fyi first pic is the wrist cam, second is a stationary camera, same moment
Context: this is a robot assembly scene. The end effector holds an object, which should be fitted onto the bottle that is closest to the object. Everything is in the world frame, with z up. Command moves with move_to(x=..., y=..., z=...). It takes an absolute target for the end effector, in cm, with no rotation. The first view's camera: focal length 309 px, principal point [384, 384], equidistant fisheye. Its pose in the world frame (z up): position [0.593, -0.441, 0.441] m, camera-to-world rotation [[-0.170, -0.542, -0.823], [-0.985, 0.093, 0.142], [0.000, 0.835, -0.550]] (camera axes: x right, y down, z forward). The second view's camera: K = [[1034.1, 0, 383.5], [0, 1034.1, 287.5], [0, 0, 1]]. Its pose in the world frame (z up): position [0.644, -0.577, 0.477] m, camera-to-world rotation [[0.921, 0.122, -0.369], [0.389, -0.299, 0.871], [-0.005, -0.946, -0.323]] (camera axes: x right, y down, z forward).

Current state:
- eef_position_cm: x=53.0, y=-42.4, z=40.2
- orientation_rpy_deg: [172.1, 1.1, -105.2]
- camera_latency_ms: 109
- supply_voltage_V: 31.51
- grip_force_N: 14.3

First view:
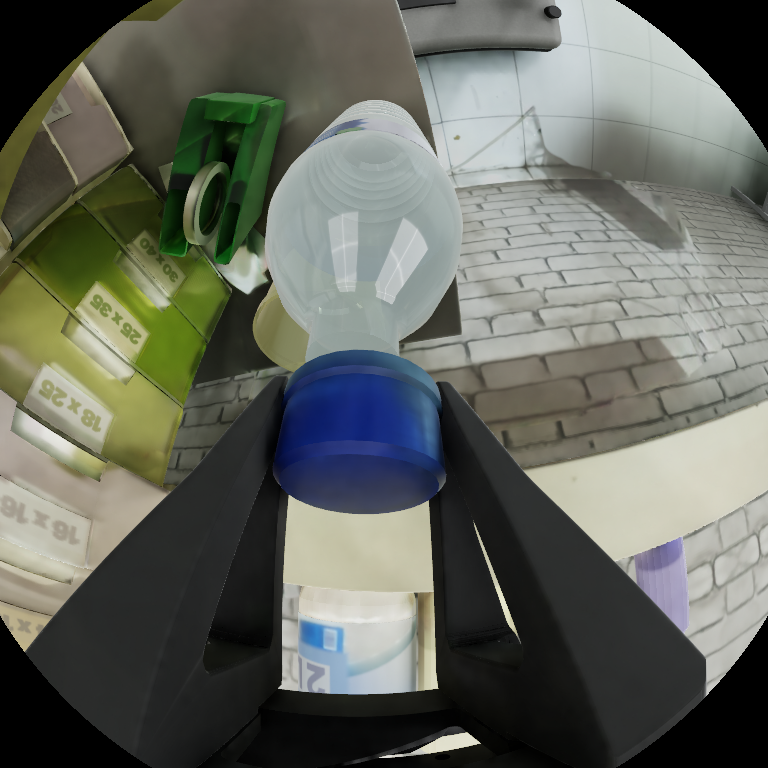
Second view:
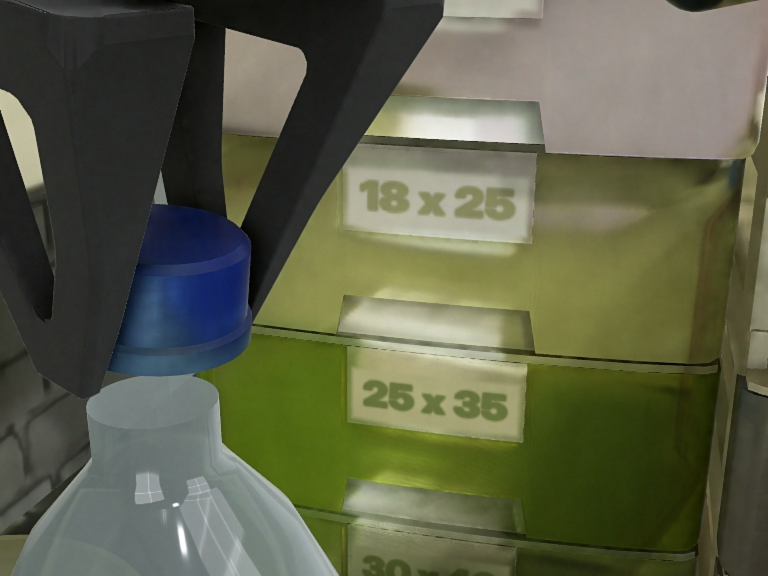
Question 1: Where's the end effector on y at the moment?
-42.4
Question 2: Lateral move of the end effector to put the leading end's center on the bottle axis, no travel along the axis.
move_to(x=52.4, y=-41.9, z=40.2)
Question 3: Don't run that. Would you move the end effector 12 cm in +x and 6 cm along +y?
move_to(x=65.0, y=-36.4, z=40.2)
